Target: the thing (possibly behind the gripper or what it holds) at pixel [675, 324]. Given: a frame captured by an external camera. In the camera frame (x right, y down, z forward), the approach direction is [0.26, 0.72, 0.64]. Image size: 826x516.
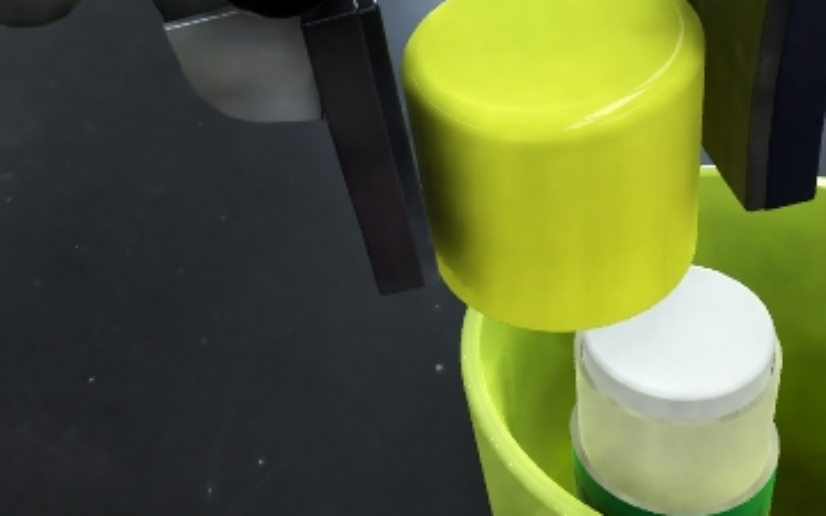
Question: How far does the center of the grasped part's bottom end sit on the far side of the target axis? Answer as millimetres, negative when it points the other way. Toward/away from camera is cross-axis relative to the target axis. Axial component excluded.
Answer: -6.8
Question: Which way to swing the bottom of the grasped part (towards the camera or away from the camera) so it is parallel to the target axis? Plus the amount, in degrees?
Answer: 0.8° towards
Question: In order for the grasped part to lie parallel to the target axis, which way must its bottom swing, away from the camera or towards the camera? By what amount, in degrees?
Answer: 0.8° towards
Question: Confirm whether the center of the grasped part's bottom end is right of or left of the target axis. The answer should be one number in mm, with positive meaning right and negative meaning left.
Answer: -13.9
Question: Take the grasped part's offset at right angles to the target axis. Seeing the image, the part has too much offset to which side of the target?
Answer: The left
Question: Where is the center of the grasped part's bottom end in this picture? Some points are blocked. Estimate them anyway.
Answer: (559, 236)
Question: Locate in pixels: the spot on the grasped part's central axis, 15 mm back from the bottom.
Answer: (552, 143)
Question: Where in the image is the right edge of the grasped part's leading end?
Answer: (696, 234)
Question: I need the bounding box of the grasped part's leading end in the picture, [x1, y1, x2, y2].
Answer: [433, 154, 695, 332]
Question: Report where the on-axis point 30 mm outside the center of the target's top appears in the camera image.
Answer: (680, 159)
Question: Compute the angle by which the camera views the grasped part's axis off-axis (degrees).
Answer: 44.7
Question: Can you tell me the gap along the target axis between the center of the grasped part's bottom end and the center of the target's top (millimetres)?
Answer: 24.2
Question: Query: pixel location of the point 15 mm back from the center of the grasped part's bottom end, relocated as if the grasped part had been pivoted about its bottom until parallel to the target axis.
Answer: (552, 141)
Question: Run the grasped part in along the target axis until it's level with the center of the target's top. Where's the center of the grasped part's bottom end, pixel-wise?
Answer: (568, 359)
